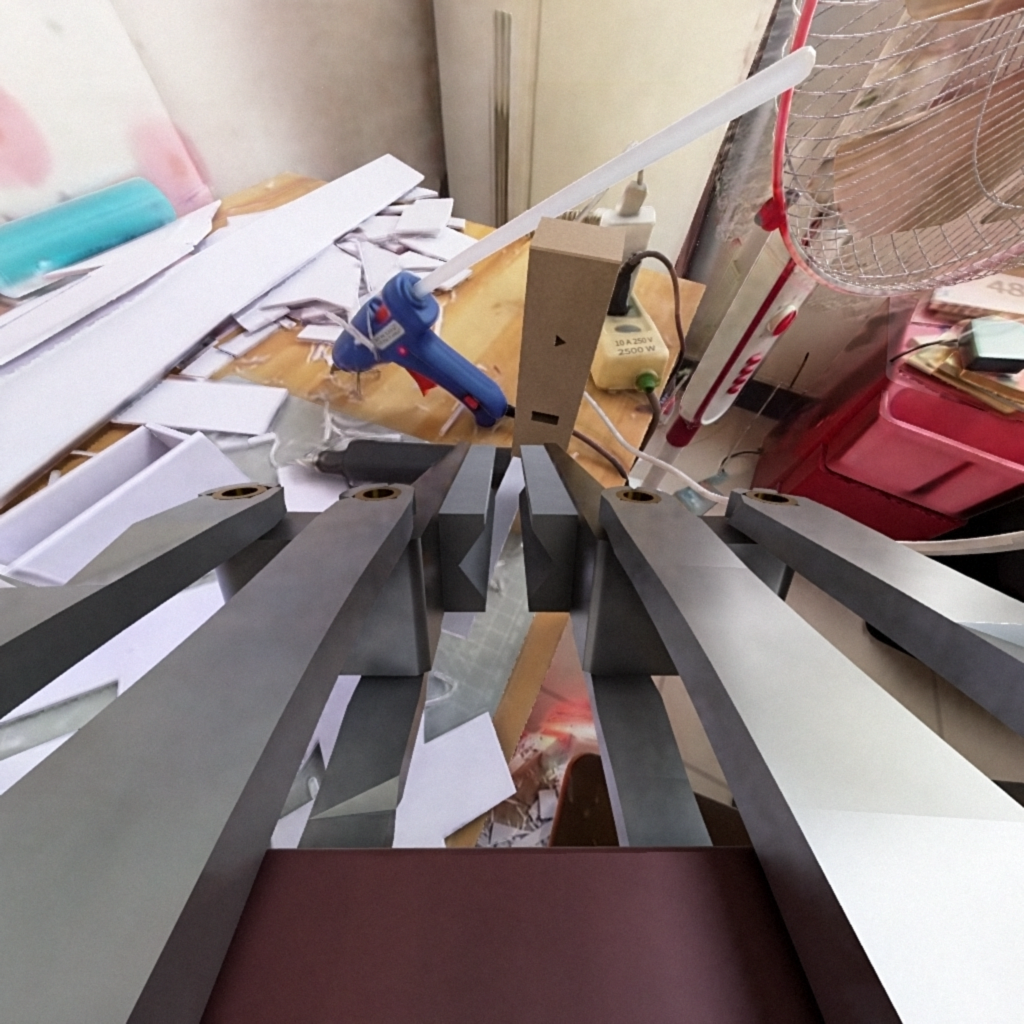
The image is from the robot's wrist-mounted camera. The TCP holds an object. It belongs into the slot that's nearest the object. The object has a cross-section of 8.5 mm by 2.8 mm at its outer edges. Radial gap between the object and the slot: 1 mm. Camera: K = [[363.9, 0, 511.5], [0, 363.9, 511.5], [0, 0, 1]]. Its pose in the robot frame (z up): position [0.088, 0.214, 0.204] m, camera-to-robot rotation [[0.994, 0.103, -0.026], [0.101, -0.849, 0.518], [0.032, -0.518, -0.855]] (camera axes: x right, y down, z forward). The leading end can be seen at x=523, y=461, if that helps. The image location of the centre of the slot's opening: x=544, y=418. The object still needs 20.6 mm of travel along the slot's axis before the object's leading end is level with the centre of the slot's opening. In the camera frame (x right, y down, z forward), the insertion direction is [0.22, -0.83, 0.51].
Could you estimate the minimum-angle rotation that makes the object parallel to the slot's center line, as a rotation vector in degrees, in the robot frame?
[4, -1, 5]
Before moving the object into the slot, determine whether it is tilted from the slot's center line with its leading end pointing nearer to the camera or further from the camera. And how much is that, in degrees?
3.9° further
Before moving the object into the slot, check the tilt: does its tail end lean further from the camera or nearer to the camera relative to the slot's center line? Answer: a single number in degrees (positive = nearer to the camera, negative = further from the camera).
3.9
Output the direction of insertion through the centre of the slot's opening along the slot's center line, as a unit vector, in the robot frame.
[0.12, 0.99, 0.00]
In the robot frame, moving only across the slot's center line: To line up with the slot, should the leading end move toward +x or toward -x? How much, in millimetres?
4 mm +x
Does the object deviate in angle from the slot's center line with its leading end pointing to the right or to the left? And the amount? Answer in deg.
5.8° right
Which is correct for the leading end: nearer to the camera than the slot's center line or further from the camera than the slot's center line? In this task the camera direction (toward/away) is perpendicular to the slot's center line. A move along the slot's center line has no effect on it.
further
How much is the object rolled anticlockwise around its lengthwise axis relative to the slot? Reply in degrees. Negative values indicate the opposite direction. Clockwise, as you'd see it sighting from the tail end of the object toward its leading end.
1.8
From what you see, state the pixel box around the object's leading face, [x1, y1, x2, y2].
[512, 456, 535, 467]
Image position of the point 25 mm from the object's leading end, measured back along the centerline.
x=501, y=514
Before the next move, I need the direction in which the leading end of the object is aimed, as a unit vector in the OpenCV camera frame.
[0.31, -0.77, 0.57]
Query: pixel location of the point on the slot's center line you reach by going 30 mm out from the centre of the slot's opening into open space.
x=529, y=478
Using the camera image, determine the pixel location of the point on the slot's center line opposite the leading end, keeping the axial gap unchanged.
x=534, y=458
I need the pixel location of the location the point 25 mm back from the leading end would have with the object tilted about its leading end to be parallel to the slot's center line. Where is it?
x=508, y=519
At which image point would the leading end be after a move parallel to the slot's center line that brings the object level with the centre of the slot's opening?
x=534, y=421
